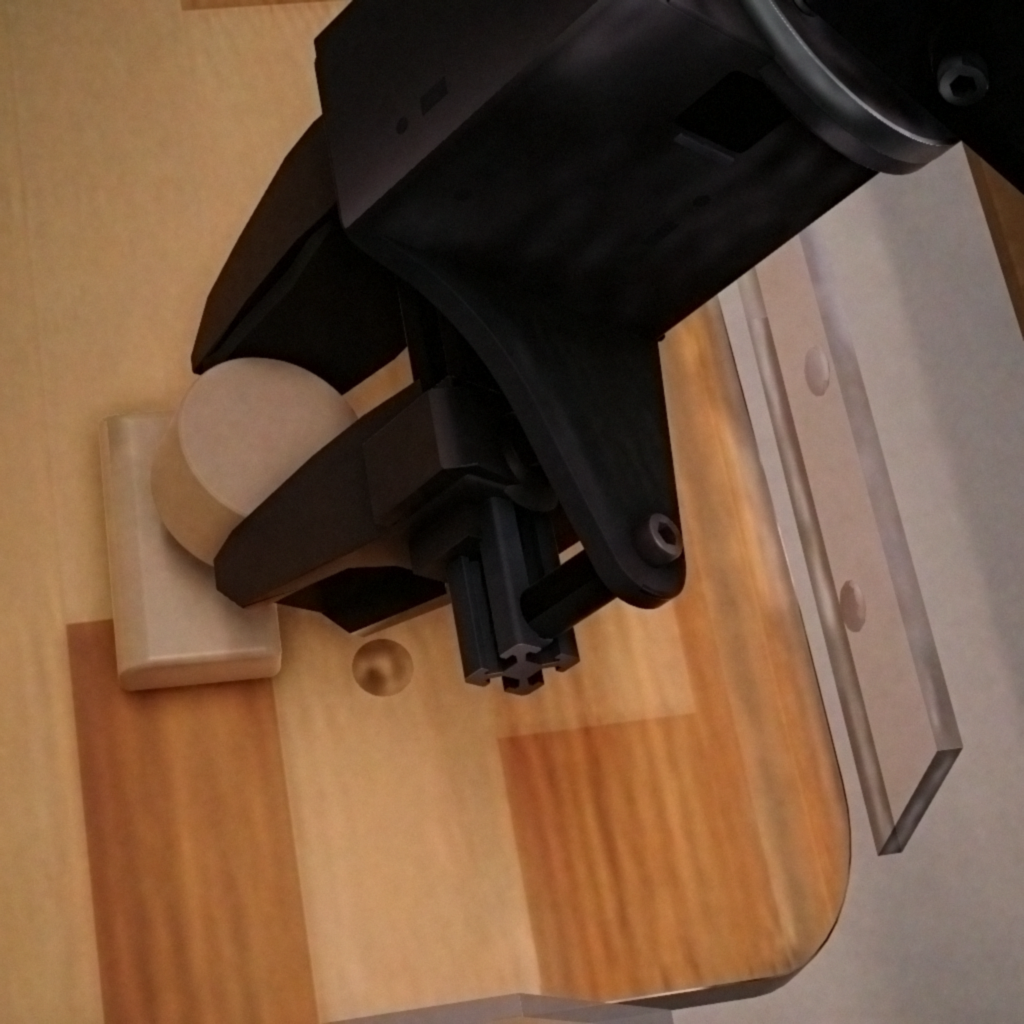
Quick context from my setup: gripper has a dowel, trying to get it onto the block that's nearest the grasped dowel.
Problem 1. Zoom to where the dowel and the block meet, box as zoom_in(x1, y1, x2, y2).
zoom_in(0, 380, 540, 920)
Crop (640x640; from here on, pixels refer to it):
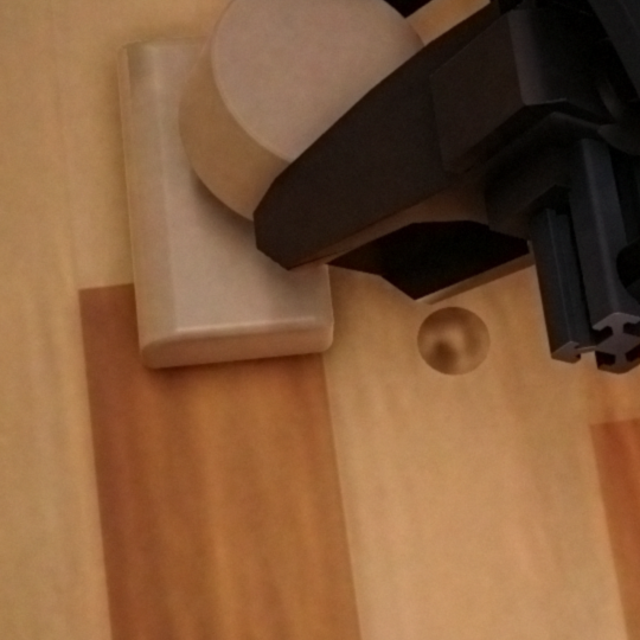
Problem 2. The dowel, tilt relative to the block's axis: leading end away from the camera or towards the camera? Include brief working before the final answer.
Leading end at [289, 135]
10 mm back along its center line: [315, 90]
If it were straight, that would be at [289, 97]
The difference has a component of 7.8 px away from the camera
At about 7.85 px/mm, that's 7.8 / 7.85 = 1.0 mm
Its rear end leans asin(1.0 / 10) = 6° that way, so its leading end points towards the camera
Answer: towards
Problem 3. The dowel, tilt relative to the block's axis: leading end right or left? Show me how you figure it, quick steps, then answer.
Leading end at [289, 135]
10 mm back along its center line: [315, 90]
If it were straight, that would be at [289, 97]
The difference has a component of 26.1 px right
At about 8.84 px/mm, that's 26.1 / 8.84 = 3.0 mm
Its rear end leans asin(3.0 / 10) = 17° that way, so its leading end points left
Answer: left
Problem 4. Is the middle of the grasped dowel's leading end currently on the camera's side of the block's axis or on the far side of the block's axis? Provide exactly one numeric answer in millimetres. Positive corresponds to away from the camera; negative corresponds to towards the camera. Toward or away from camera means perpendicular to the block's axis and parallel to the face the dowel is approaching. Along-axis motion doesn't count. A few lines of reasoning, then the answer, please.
Leading end at [289, 135], block at [228, 177]
Gap along the axis ≈ 10.2 mm
Pushed straight on, it lands at [288, 171]
Its miss has a component of 4.3 px away from the camera
Scale that way ≈ 7.53 px/mm
Offset = 4.3 / 7.53 = 0.6 mm
Answer: +0.6
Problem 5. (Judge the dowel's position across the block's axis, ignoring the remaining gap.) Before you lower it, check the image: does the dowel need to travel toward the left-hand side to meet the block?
Yes
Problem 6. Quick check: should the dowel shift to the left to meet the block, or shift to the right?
It should shift to the left.
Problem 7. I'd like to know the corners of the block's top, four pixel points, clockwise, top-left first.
[127, 36], [298, 23], [332, 323], [153, 341]
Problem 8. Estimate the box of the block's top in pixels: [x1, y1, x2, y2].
[127, 23, 332, 341]
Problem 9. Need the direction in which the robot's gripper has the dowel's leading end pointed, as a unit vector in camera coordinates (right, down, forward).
[-0.40, 0.50, 0.77]
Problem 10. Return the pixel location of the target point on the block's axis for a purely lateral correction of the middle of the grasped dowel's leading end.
[226, 140]
